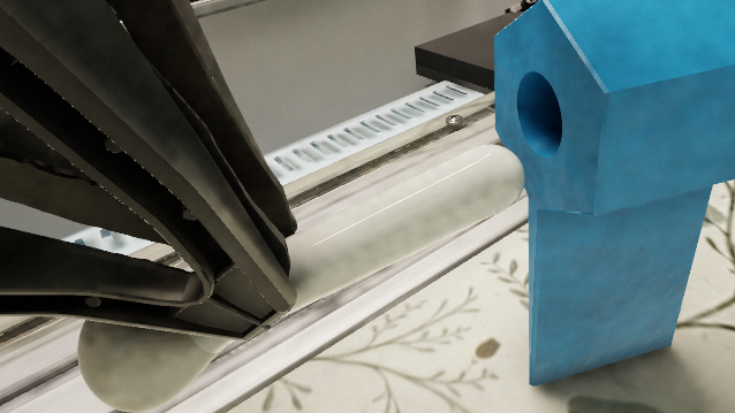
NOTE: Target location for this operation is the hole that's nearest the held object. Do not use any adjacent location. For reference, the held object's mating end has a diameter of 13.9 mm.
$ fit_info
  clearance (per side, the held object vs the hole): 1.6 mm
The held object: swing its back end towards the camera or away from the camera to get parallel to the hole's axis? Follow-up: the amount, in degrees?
towards, 18°
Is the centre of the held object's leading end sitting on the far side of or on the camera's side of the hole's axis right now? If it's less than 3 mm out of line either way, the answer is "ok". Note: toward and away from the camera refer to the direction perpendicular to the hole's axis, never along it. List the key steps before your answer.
Leading end at (521, 162), hole at (537, 115)
Gap along the axis ≈ 6.4 mm
Pushed straight in, it lands at (551, 155)
Its miss has a component of 3.9 px towards the camera
Scale that way ≈ 2.5 px/mm
Offset = 3.9 / 2.5 = 1.6 mm
Final answer: ok
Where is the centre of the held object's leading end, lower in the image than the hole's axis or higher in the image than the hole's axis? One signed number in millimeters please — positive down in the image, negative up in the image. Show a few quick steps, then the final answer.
Leading end at (521, 162), hole at (537, 115)
Gap along the axis ≈ 6.4 mm
Pushed straight in, it lands at (551, 155)
Its miss has a component of 42.6 px down in the image
Scale that way ≈ 5.14 px/mm
Offset = 42.6 / 5.14 = 8.3 mm
Final answer: 8.3
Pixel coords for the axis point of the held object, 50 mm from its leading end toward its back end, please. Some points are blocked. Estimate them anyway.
(296, 271)
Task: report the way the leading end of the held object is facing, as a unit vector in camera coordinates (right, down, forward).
[0.88, -0.45, -0.17]
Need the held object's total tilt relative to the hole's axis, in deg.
23°
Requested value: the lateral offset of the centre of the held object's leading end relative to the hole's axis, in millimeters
8.4 mm
